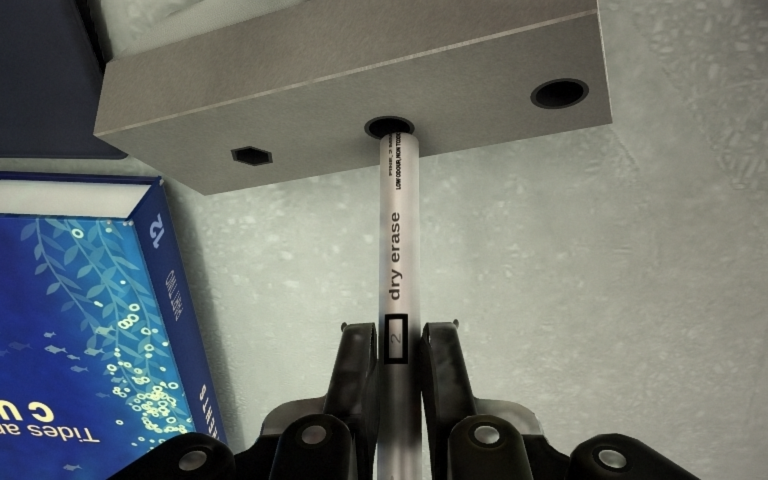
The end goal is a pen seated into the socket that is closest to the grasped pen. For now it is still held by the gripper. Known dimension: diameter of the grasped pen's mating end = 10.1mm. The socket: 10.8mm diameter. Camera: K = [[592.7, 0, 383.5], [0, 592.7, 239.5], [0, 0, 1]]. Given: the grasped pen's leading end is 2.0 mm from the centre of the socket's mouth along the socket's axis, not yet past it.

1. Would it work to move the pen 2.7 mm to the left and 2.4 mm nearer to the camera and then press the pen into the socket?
Yes. It's already straight, so go ahead.

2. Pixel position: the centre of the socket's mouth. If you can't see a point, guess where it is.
[389, 128]

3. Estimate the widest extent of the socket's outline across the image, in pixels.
41

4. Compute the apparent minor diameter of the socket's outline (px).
20

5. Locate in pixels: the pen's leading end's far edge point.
[399, 148]

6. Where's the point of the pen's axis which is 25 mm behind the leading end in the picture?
[399, 229]

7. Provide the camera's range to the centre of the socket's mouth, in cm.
15.9 cm

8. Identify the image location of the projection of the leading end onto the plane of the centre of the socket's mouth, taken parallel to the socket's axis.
[399, 133]

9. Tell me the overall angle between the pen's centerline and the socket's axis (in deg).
0.9
